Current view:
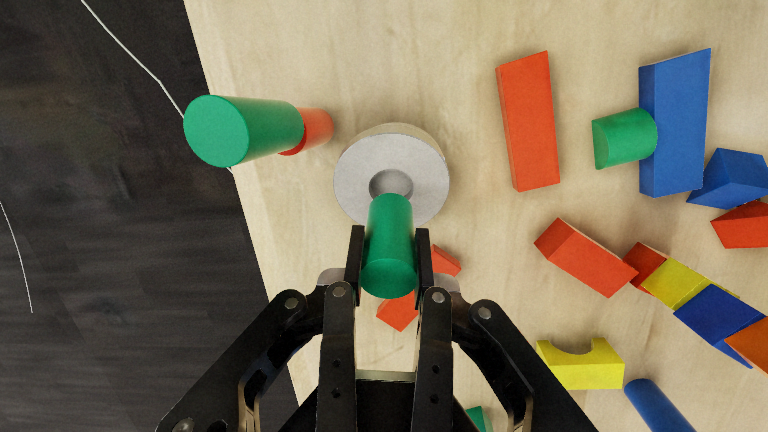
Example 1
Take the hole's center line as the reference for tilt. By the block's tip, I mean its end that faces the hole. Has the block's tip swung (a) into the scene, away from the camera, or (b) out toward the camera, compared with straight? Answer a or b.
a
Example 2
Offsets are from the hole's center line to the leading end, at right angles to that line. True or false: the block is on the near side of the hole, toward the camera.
False
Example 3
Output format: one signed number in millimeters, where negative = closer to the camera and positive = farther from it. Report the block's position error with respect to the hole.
4.0
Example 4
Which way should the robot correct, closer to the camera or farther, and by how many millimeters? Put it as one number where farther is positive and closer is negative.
-4.0 mm
